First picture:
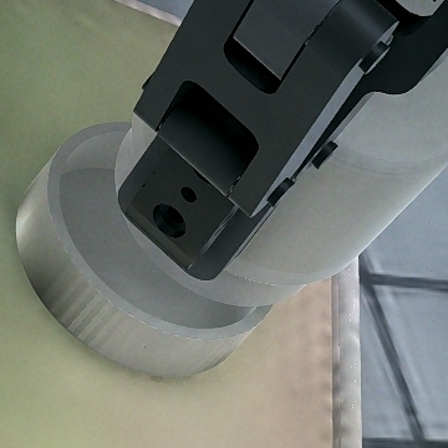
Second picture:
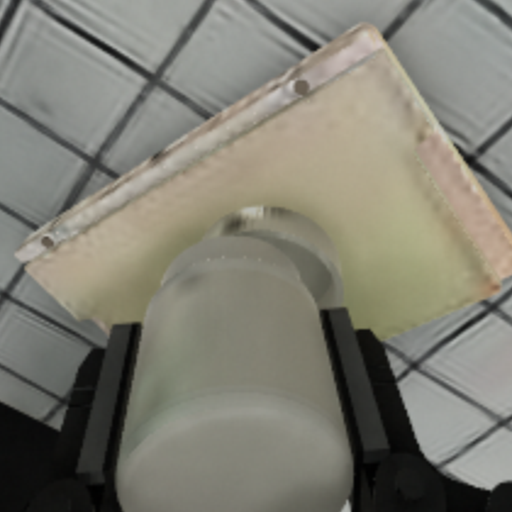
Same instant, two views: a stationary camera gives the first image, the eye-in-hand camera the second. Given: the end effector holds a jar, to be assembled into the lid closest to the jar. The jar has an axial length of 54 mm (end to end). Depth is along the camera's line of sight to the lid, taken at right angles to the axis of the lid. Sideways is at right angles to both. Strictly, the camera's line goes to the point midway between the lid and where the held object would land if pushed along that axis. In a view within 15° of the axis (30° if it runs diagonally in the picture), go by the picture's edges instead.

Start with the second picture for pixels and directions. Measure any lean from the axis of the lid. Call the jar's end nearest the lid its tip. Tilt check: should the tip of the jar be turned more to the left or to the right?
right
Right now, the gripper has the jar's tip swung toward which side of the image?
Left
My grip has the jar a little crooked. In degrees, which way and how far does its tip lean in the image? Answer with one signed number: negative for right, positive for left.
7°
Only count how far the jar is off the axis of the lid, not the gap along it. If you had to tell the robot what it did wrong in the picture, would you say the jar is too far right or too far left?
I'd say it's too far left.
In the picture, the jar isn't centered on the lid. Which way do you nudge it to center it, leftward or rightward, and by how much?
Rightward, 10 mm
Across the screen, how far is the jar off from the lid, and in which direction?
10 mm to the left
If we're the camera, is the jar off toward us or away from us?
toward us
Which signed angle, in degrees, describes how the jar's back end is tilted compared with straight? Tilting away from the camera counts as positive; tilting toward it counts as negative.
-2°
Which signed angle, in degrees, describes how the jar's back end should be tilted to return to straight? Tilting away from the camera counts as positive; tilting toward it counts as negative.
+2°
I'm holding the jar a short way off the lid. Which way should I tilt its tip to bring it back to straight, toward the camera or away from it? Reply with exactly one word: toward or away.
toward
